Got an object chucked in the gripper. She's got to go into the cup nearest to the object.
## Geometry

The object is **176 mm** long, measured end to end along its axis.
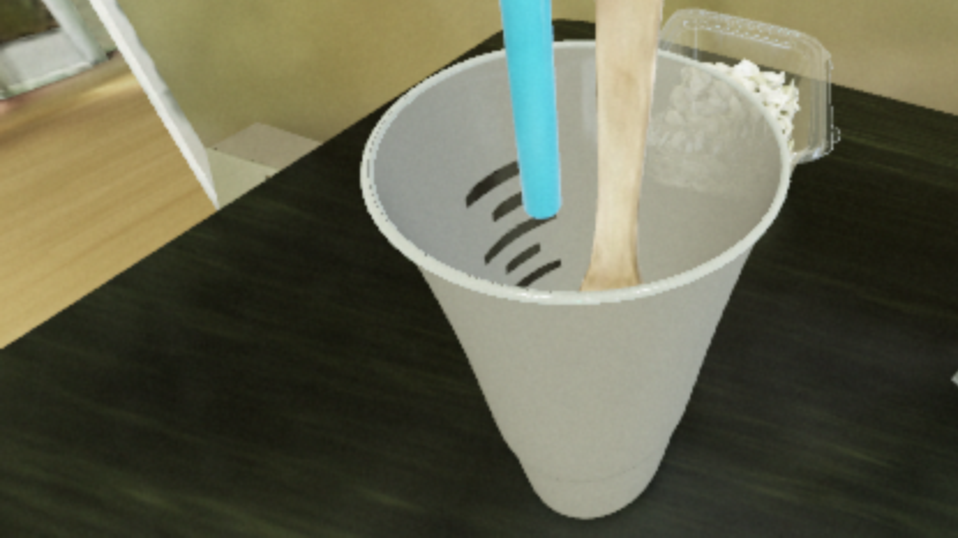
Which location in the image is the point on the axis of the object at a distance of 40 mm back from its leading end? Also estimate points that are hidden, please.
(527, 28)
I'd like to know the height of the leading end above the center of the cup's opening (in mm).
2 mm
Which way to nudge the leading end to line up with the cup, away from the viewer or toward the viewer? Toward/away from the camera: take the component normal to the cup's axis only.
Away
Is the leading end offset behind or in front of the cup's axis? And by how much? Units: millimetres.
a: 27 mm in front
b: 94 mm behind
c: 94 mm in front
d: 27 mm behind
a
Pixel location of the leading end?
(543, 207)
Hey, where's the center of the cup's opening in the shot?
(597, 131)
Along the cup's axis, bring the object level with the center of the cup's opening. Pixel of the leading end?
(543, 213)
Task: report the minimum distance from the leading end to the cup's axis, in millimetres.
30 mm
